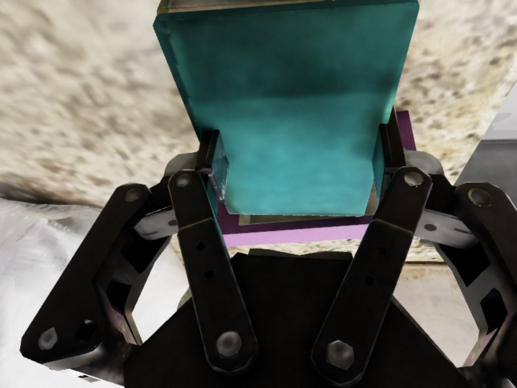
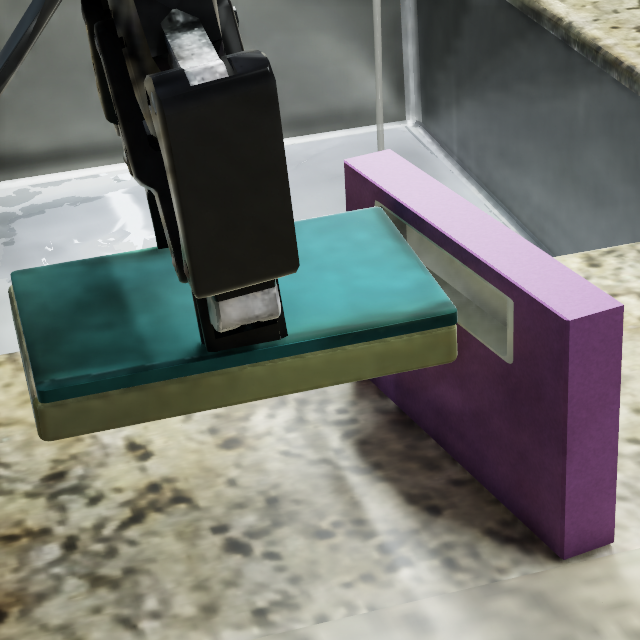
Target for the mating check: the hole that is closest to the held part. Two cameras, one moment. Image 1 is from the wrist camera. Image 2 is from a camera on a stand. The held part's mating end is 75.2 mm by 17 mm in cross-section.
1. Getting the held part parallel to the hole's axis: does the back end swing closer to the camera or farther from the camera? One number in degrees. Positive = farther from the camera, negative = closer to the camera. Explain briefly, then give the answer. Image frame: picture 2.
If it were straight, the held part would be seen about 65° from end-on
It's seen about 75° from end-on
Its back end leans 75 - 65 = 10° farther from the camera, so its leading end points closer to the camera
So: -10
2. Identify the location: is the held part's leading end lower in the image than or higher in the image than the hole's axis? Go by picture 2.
Higher
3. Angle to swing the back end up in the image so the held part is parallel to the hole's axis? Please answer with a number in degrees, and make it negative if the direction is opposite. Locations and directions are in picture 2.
-4
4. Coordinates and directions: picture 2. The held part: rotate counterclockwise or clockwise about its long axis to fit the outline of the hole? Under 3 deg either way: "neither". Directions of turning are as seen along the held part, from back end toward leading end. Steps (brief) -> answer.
Across its leading end, its midline runs from (416, 253) to (418, 303)
Matched to the hole, that would run from (416, 253) to (419, 303)
So it's rolled about 1° clockwise
So: neither
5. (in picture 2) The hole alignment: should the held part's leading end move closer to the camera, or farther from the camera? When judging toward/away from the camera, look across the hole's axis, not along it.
Farther
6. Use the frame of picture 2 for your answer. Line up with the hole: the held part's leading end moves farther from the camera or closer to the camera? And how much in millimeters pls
6.2 mm farther
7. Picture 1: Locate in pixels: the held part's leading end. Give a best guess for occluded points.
(295, 202)
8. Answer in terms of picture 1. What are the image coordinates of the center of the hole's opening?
(307, 203)
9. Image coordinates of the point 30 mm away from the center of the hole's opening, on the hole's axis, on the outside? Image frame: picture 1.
(296, 175)
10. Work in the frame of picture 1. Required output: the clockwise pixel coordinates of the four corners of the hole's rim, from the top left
(246, 196), (375, 182), (379, 213), (243, 224)
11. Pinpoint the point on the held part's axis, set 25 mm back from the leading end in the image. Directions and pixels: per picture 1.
(293, 177)
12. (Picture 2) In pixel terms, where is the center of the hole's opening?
(438, 277)
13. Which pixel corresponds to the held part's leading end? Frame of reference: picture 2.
(417, 278)
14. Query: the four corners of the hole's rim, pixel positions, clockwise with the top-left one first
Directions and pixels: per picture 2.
(377, 203), (507, 298), (507, 360), (379, 259)
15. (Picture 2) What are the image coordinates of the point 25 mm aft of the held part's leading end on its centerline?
(335, 293)
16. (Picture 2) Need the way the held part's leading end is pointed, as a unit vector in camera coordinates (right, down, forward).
[0.96, -0.18, 0.20]
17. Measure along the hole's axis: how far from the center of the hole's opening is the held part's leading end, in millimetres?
9.6 mm
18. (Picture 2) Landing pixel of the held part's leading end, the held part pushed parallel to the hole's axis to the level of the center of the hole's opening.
(446, 271)
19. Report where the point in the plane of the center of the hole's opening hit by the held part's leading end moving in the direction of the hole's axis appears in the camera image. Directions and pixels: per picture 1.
(299, 210)
